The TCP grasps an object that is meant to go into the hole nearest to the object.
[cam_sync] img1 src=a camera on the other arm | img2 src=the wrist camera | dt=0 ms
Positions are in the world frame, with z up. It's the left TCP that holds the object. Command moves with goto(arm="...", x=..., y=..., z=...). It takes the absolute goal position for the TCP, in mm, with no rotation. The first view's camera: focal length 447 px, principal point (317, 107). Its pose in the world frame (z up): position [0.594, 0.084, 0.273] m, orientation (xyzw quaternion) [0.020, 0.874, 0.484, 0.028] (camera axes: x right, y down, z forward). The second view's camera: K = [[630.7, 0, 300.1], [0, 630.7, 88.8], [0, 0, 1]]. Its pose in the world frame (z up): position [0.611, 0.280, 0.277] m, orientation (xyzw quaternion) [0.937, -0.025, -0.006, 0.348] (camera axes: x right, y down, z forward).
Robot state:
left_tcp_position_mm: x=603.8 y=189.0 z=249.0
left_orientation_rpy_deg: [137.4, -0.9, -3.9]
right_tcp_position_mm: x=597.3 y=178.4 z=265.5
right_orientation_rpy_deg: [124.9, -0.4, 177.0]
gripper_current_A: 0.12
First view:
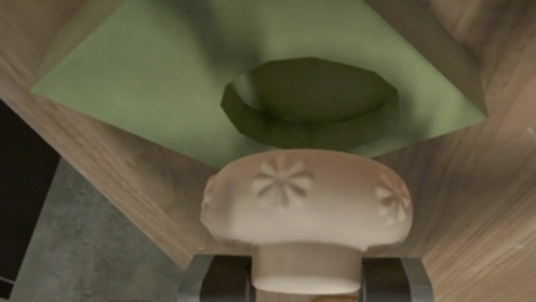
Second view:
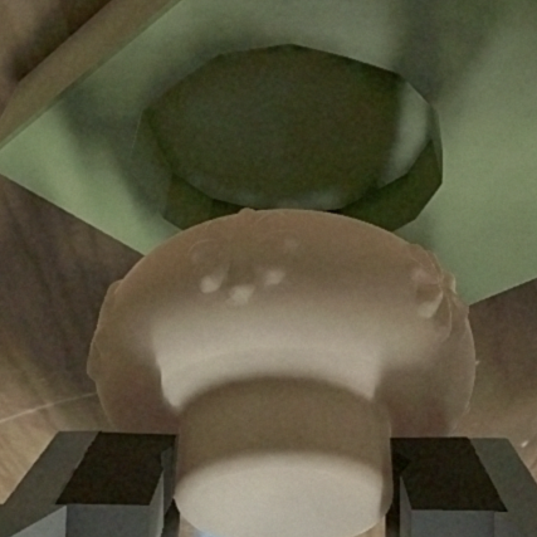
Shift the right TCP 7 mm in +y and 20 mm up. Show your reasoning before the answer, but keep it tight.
Now at x=597.3 y=178.4 z=265.5
Move by x=0.0 y=7.0 z=20.0
x: 597.3 + 0.0 = 597.3
y: 178.4 + 7.0 = 185.4
z: 265.5 + 20.0 = 285.5
So: goto(arm="right", x=597.3, y=185.4, z=285.5)
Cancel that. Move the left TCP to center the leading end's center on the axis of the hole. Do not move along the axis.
goto(arm="left", x=604.5, y=194.1, z=249.0)
